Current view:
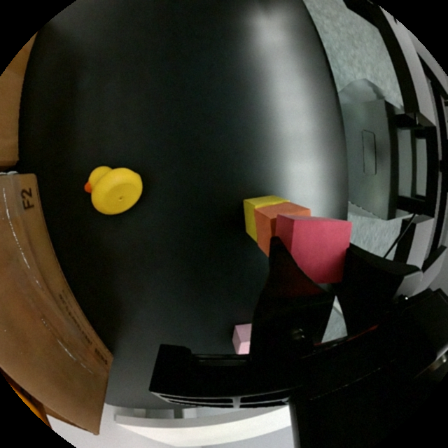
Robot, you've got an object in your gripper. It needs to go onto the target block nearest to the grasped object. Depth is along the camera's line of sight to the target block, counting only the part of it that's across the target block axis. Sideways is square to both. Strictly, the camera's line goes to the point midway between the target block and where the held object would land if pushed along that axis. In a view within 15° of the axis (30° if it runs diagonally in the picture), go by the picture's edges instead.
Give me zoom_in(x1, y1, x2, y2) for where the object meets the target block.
zoom_in(240, 190, 370, 320)
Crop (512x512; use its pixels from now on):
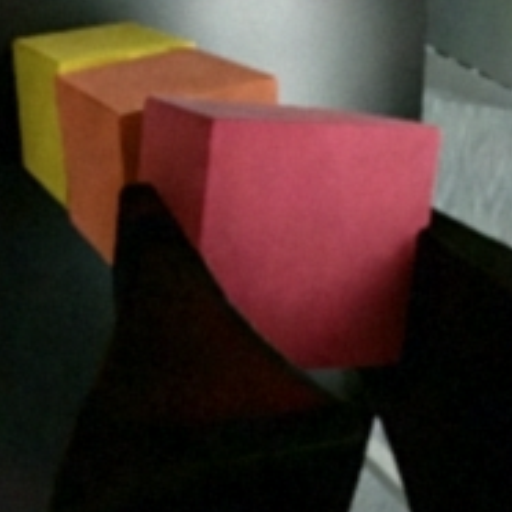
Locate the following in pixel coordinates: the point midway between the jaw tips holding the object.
(237, 217)
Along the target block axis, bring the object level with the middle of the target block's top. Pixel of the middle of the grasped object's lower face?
(210, 185)
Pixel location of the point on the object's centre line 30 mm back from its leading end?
(305, 244)
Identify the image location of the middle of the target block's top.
(208, 184)
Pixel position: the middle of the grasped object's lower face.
(231, 198)
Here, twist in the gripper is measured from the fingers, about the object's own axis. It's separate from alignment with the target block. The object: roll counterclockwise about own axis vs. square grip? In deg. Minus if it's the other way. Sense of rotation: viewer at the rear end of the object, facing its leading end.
-6
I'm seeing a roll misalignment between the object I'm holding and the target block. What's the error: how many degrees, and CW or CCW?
14° CW
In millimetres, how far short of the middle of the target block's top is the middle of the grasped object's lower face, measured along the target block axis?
7.4 mm
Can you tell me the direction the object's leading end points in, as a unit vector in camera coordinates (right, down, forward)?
[0.03, -0.13, 0.99]
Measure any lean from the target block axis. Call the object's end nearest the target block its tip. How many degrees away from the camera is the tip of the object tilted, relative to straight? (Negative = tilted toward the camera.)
15°
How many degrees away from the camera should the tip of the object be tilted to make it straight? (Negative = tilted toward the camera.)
-15°
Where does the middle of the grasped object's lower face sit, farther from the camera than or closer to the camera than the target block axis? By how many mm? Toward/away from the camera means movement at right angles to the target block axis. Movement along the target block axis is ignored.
farther, 0.5 mm
